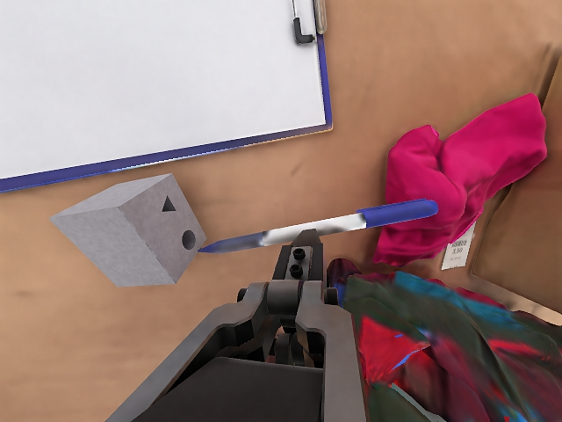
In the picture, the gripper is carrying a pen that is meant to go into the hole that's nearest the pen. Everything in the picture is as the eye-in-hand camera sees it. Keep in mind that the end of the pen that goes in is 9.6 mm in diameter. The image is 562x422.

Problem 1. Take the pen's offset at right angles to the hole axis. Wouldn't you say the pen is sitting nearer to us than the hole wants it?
Yes
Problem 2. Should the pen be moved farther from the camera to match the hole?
Yes
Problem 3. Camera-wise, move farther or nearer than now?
Farther
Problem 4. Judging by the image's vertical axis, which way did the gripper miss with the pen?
Down
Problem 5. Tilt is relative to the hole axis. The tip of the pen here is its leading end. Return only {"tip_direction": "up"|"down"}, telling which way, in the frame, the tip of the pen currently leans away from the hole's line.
{"tip_direction": "down"}
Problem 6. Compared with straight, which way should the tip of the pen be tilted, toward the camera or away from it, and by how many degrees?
Away from the camera, 7°
